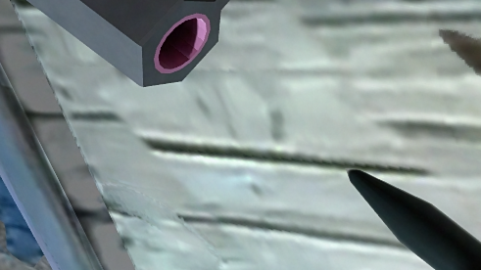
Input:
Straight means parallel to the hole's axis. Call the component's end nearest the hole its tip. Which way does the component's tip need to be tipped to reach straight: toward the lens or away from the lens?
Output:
Toward the lens, by 9°.
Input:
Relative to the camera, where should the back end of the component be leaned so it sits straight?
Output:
Away from the camera
